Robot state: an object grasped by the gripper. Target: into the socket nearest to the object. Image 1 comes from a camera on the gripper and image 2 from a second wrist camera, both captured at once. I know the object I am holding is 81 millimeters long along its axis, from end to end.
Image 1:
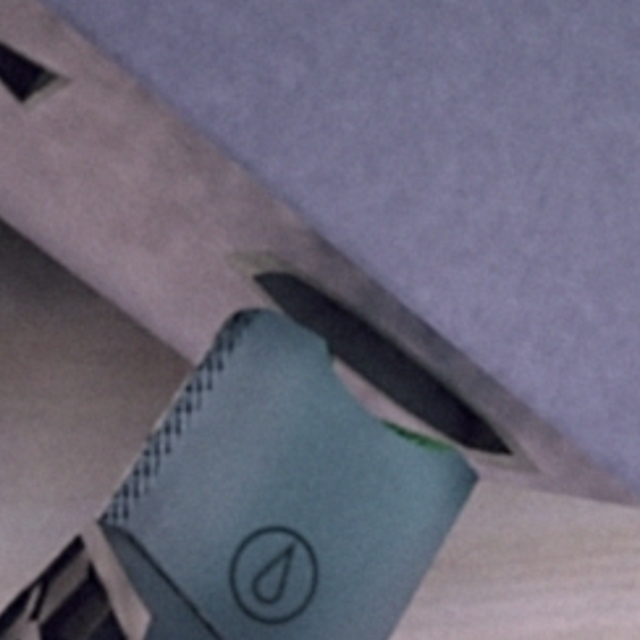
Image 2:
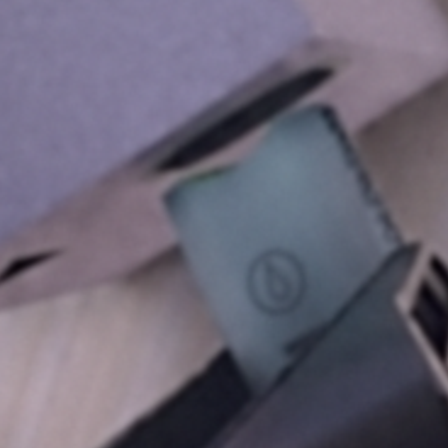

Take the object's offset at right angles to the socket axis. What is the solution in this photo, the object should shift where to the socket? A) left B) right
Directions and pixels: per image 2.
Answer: B
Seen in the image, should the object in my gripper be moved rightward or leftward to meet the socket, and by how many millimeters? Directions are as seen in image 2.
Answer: Rightward, 1.6 mm
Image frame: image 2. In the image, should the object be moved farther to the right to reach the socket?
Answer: Yes
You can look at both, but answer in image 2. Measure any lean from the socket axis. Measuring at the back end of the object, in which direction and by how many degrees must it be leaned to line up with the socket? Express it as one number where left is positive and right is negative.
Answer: -2.3°
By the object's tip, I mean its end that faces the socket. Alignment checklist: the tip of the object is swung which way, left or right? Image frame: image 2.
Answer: right
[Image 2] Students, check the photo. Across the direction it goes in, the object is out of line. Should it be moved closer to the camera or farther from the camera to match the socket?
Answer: Farther
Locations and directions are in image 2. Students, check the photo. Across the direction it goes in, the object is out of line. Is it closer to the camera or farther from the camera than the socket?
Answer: Closer
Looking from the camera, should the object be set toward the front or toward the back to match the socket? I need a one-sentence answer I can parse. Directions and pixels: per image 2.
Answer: It should be set toward the back.
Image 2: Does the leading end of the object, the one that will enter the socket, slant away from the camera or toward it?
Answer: away
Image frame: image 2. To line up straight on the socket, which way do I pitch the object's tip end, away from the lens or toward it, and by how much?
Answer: Toward the lens, 4.9°
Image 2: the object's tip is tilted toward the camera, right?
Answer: no
